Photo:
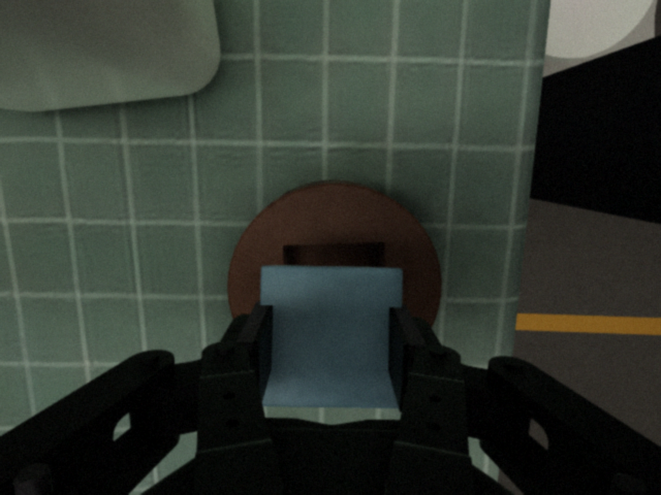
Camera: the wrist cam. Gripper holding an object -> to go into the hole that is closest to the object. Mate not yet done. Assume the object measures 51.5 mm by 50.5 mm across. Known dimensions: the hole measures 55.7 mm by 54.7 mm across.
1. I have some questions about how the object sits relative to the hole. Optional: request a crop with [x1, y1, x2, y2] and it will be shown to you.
[220, 190, 480, 450]
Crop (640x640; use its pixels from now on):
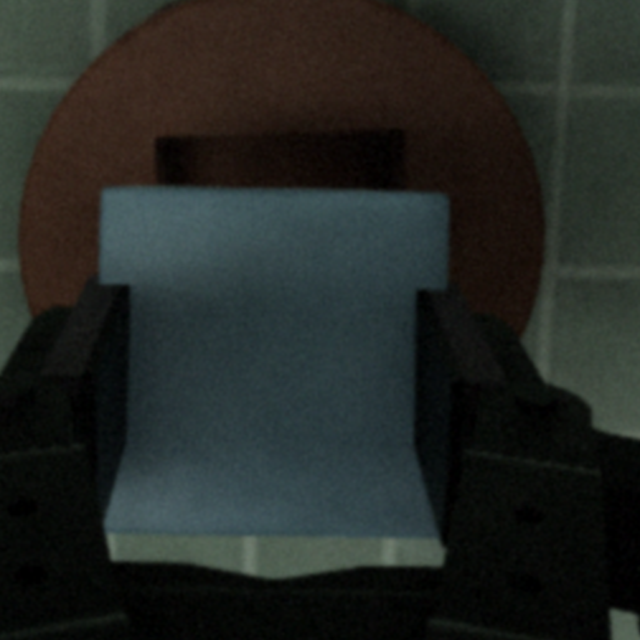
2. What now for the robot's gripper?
Tilt the object's tail end 15° farther from the camera, pivoting on its leading end. Turn it 3° counterclockwise, as seen from its tail end. Shift the object 3.9 mm right and 2.4 mm closer to the camera. Then guide it straight in.
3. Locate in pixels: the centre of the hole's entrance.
(283, 250)
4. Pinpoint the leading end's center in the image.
(269, 316)
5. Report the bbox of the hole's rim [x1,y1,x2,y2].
[153, 128, 405, 367]
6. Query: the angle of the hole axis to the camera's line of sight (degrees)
19°
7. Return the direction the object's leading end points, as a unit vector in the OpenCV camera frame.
[-0.01, 0.04, 1.00]
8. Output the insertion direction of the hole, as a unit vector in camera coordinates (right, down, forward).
[-0.02, -0.21, 0.98]
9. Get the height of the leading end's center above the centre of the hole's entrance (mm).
32.7 mm
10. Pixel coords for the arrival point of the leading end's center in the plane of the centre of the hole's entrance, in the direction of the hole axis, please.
(266, 262)
